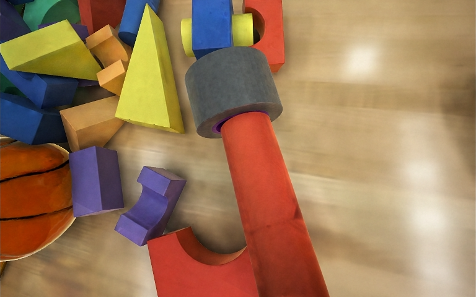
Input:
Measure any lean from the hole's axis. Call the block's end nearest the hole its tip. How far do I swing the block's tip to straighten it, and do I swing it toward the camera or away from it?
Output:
11°, toward the camera
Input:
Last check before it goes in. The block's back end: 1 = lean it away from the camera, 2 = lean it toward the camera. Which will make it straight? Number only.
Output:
1
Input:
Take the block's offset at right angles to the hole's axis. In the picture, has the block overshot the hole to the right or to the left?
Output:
It has overshot to the right.
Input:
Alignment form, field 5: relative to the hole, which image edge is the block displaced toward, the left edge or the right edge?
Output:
Right edge
